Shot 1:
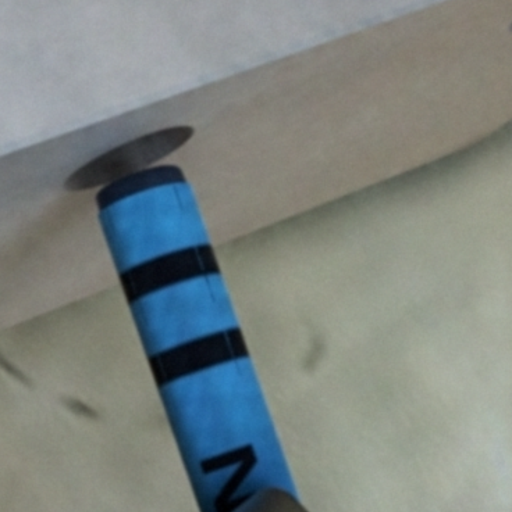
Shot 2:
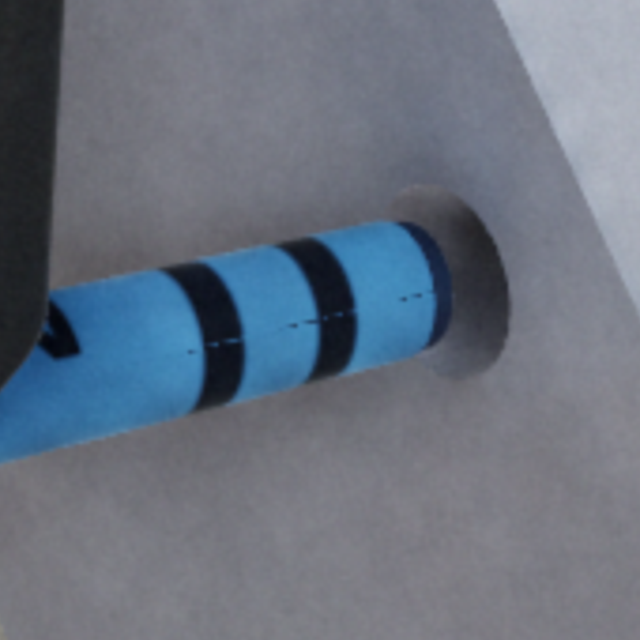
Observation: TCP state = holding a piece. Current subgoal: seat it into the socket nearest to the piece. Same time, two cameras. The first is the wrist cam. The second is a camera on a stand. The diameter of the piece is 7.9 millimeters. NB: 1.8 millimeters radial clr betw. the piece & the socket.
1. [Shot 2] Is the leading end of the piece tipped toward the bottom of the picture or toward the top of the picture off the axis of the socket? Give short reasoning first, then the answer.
Leading end at (418, 283)
20 mm back along its center line: (101, 358)
If it were straight, that would be at (117, 386)
The difference has a component of 31.7 px toward the top of the picture
At about 19.61 px/mm, that's 31.7 / 19.61 = 1.6 mm
Its rear end leans asin(1.6 / 20) = 5° that way, so its leading end points toward the bottom of the picture
Final answer: down
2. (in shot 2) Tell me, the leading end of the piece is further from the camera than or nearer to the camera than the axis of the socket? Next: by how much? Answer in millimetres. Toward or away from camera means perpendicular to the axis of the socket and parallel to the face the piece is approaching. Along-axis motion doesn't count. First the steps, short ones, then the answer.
Shot 2: leading end at (418, 283), socket at (441, 282)
Shot 1: leading end at (136, 179), socket at (128, 159)
Let g be the gap along the axis, d the offset away from shot 2's camera, and s the offset downward in shot 2
s ≈ -0.4 mm
In shot 2 it looks 1.2 mm out along the axis: 0.79 g + 0.61 d = 1.2
In shot 1 it looks 1.7 mm out along the axis: 0.98 g + 0.18 d + 0.1 s = 1.7
Solving: g = 1.9 mm, d = -0.4 mm
Final answer: 0.4 mm nearer
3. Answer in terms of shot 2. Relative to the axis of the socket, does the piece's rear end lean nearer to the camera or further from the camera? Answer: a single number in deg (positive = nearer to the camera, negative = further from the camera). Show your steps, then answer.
Leading end at (418, 283)
20 mm back along its center line: (101, 358)
If it were straight, that would be at (117, 386)
The difference has a component of 8.7 px further from the camera
At about 10.49 px/mm, that's 8.7 / 10.49 = 0.8 mm
Its rear end leans asin(0.8 / 20) = 2° that way, so its leading end points nearer to the camera
Final answer: -2
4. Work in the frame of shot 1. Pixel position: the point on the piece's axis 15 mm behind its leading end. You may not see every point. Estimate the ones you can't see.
(198, 356)
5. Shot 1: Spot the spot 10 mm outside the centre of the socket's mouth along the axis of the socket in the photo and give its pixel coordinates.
(179, 271)
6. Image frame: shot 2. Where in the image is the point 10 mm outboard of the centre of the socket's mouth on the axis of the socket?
(301, 330)
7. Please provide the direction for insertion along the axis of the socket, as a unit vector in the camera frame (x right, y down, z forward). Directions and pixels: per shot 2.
[0.65, -0.17, 0.74]
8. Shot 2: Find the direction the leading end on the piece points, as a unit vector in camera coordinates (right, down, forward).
[0.70, -0.11, 0.70]
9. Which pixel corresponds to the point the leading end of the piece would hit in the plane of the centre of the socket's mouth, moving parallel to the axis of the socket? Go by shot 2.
(443, 275)
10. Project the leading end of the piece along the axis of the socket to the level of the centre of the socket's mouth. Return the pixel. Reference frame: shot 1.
(127, 158)
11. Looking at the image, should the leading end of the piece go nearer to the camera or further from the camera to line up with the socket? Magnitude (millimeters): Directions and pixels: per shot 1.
0.6 mm further
